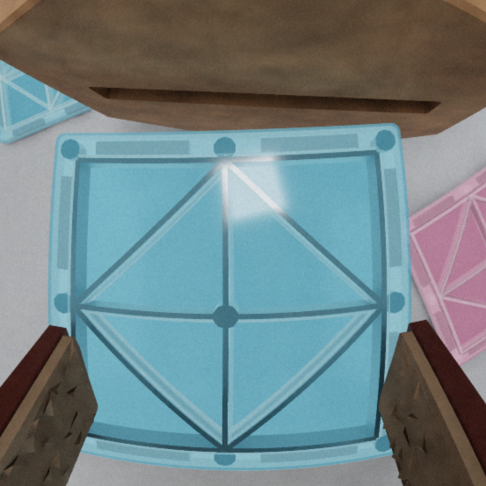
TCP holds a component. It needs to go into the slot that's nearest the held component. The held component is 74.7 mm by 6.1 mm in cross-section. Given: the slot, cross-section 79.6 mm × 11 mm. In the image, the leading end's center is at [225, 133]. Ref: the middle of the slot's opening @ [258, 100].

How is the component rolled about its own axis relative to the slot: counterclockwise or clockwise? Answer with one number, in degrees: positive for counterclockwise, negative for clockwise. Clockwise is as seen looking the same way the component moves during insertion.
-6.5
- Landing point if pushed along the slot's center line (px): [228, 95]
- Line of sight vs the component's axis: 75.6 degrees
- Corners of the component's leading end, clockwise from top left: [58, 132], [397, 121], [387, 129], [69, 138]
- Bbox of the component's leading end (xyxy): [58, 121, 397, 138]
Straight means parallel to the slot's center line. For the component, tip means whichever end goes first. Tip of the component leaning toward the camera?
No
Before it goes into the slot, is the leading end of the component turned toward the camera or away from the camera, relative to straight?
away
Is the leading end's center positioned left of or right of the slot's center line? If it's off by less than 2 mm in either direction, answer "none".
Left
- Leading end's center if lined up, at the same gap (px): [255, 137]
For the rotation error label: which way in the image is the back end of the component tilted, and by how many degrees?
Right, 6.4°
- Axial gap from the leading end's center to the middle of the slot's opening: 8 mm
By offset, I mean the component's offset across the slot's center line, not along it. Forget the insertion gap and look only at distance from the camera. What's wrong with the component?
Too close to the camera.
